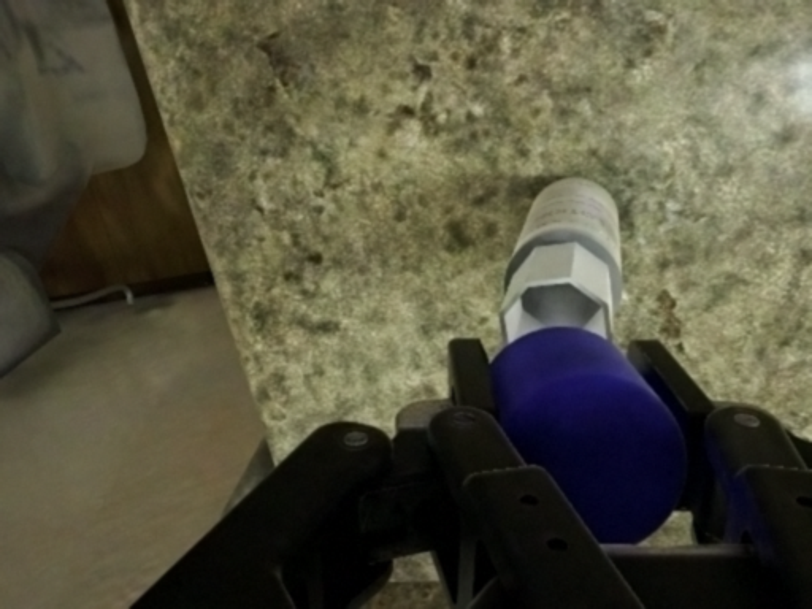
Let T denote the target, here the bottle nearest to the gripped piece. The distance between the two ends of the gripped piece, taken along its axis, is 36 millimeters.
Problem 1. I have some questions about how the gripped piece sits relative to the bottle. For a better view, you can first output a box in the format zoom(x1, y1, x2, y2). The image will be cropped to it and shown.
zoom(310, 189, 730, 609)
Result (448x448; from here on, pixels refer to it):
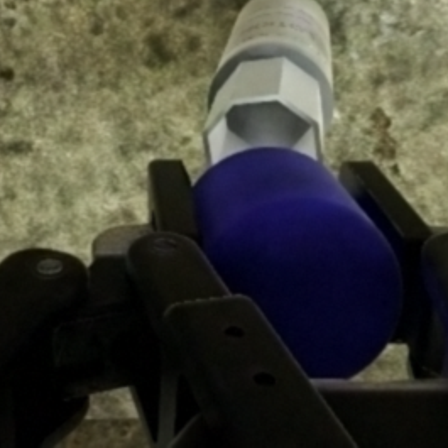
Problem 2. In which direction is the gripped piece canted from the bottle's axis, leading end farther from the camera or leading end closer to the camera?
Farther
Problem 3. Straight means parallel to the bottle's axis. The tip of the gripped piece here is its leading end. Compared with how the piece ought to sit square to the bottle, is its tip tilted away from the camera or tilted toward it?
Away from the camera
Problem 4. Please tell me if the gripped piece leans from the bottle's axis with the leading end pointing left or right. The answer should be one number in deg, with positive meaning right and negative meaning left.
-13
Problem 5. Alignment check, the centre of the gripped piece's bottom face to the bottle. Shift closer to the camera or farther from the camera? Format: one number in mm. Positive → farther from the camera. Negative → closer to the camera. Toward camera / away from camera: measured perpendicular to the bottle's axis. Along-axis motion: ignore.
-4
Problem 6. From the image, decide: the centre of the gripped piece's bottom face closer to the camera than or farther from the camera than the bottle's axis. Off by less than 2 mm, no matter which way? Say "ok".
Farther
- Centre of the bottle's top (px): [261, 151]
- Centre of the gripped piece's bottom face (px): [264, 229]
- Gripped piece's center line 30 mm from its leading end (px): [298, 296]
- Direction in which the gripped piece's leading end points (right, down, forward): [0.01, -0.25, 0.97]
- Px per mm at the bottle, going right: 4.1
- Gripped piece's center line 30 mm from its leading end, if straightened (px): [255, 311]
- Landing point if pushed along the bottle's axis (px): [271, 166]
